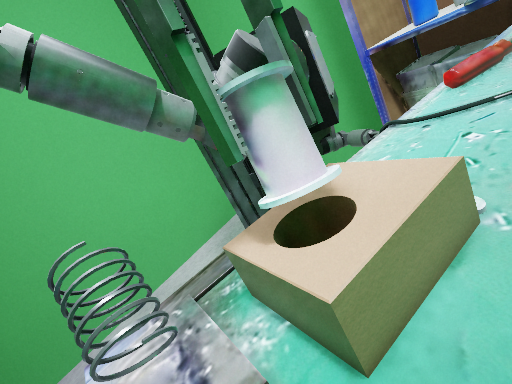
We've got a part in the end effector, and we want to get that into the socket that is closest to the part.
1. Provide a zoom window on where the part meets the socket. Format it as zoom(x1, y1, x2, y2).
zoom(190, 20, 460, 290)
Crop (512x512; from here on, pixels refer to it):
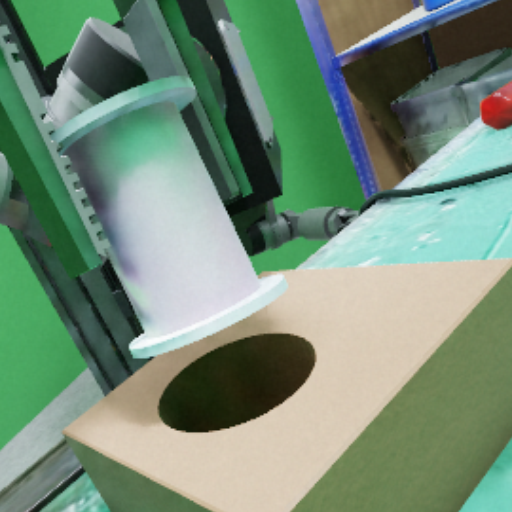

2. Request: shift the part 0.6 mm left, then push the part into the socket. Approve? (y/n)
No. Tilt the part's upper end 13° to the near side, pivoting on its lower end. Then make that move, and guide it straight in.

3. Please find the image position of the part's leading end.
(208, 320)

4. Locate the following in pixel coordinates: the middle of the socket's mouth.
(233, 378)

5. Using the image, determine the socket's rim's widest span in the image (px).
169 px

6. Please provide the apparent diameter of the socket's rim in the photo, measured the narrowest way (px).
80 px

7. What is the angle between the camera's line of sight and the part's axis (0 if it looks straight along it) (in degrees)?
82°

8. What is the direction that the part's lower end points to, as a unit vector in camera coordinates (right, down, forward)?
[0.44, 0.89, 0.09]

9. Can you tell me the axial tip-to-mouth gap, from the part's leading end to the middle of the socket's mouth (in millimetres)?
17.6 mm

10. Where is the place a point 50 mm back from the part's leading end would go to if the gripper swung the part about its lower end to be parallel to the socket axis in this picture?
(118, 131)

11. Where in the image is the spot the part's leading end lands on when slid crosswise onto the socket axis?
(205, 321)

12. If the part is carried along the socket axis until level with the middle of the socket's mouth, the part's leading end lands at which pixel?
(235, 377)

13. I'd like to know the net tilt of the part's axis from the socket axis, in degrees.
13°
